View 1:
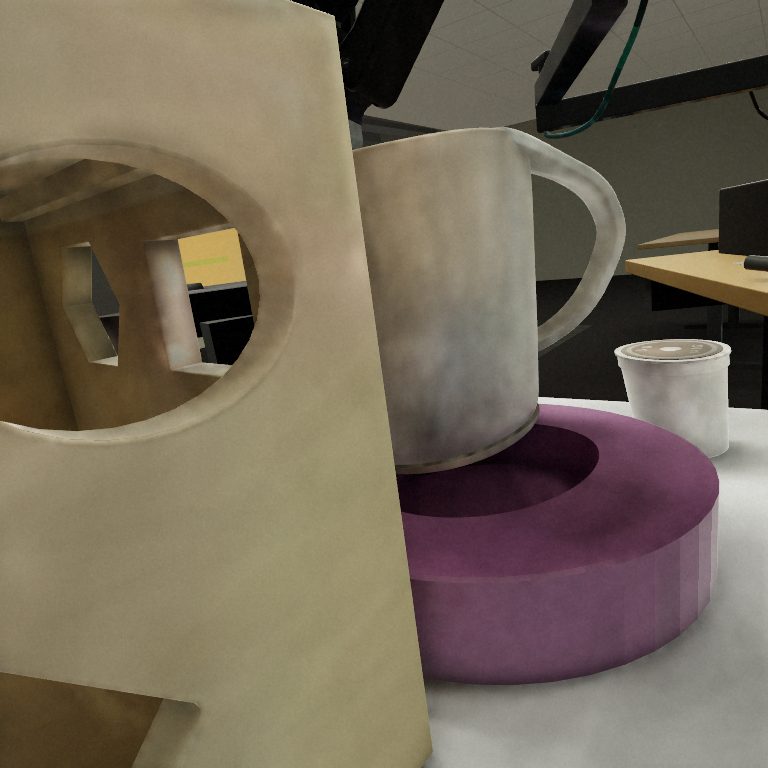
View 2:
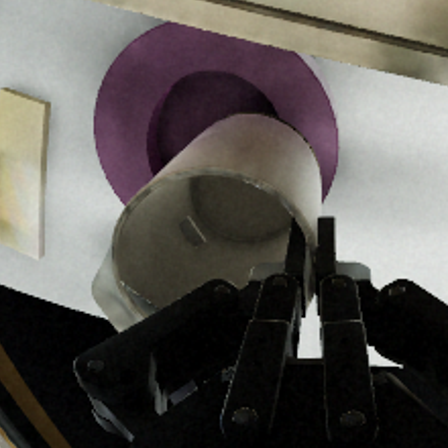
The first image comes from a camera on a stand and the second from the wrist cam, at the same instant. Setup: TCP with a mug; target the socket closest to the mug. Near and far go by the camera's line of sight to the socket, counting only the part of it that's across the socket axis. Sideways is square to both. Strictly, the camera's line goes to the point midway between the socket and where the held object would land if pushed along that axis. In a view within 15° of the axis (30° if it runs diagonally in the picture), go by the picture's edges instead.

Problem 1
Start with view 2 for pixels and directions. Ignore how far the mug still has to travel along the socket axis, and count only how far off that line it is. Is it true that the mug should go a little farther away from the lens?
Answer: No
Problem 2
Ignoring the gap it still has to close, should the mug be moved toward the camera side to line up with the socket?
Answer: Yes
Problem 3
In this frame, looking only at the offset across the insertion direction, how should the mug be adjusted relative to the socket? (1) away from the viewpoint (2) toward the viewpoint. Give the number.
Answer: 2
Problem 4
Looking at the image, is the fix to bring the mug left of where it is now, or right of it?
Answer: The fix is to bring it left.
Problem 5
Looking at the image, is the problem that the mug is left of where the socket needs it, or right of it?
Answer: It's right of it.
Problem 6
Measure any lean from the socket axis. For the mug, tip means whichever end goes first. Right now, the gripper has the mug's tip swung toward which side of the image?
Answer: Right
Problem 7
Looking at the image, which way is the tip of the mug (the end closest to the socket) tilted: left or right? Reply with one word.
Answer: right
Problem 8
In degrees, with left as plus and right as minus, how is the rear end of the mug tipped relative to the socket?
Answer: +2.6°
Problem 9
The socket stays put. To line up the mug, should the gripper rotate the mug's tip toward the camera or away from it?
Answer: Rotate the tip 5.0° toward the camera.
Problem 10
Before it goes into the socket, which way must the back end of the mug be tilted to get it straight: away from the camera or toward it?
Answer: The back end must be tilted 5.0° away from the camera.
